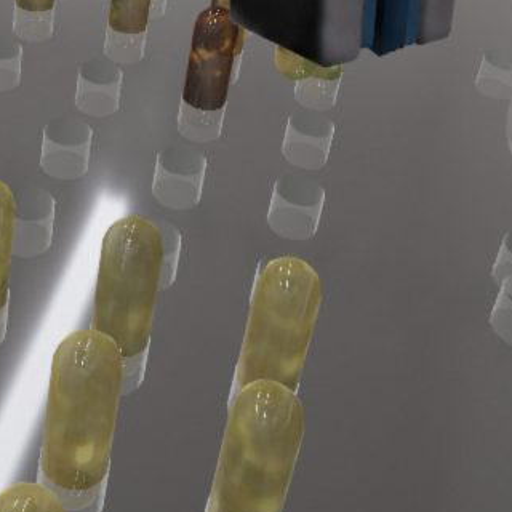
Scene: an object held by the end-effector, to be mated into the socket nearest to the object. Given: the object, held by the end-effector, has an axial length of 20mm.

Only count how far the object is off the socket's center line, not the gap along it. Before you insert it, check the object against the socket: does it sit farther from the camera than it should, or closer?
Farther
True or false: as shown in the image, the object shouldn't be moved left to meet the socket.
True
